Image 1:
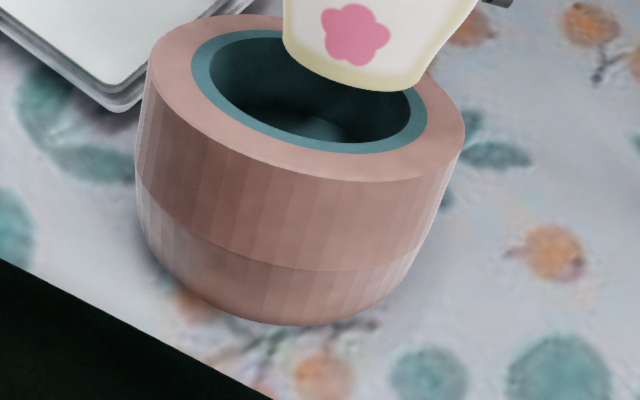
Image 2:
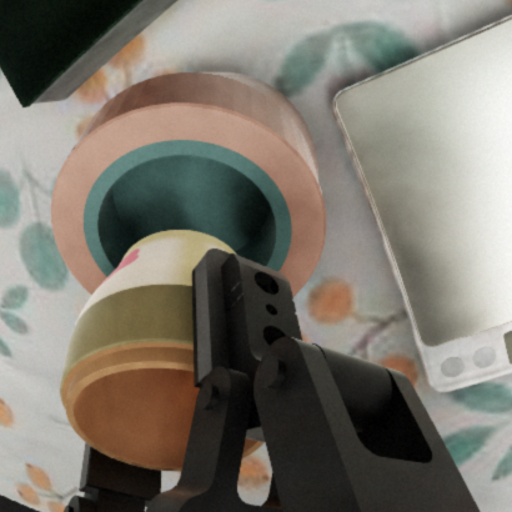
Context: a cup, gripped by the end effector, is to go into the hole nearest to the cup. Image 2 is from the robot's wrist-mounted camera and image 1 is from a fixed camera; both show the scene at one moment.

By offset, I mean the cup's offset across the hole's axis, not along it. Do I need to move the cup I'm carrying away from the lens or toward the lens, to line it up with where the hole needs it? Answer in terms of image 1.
I need to move it toward the lens.
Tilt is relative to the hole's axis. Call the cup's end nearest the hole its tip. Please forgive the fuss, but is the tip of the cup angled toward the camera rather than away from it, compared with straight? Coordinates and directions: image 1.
Yes
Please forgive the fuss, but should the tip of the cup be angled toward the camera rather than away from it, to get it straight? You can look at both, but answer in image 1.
No
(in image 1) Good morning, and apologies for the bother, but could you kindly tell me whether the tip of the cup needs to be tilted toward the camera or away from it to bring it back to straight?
Away
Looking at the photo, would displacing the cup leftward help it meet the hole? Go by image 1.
Yes
